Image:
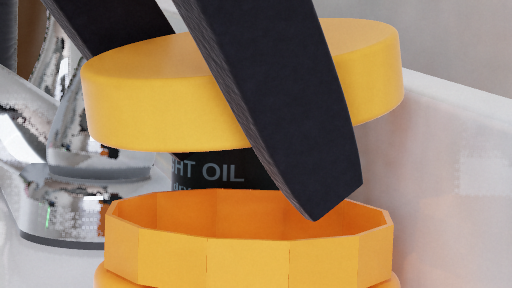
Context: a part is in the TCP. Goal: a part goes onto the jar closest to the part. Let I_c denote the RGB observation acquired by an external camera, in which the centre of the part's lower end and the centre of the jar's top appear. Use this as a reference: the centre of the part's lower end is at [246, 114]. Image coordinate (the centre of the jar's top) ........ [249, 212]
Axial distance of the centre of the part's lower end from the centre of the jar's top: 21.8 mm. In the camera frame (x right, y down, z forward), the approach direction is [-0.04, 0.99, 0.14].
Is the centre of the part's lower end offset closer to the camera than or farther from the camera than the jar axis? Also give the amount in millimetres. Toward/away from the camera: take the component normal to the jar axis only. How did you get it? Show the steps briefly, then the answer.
Lower end at [246, 114], jar at [249, 212]
Gap along the axis ≈ 21.8 mm
Pushed straight on, it lands at [243, 206]
Its miss has a component of 5.7 px farther from the camera
Scale that way ≈ 0.76 px/mm
Offset = 5.7 / 0.76 = 7.5 mm
Answer: farther, 7.5 mm
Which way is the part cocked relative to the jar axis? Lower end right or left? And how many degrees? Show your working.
Lower end at [246, 114]
10 mm back along its center line: [241, 72]
If it were straight, that would be at [248, 71]
The difference has a component of 6.7 px left
At about 4.31 px/mm, that's 6.7 / 4.31 = 1.6 mm
Its back end leans asin(1.6 / 10) = 9° that way, so its lower end points right
Answer: right, 9°
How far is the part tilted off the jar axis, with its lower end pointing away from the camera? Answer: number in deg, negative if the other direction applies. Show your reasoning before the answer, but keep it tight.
If it were straight, the part would be seen about 83° from end-on
It's seen about 79° from end-on
Its back end leans 83 - 79 = 4° closer to the camera, so its lower end points farther from the camera
Answer: 4
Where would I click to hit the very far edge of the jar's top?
[250, 188]
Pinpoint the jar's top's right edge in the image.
[394, 217]
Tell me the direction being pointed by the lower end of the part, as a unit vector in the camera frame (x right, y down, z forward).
[0.12, 0.97, 0.22]
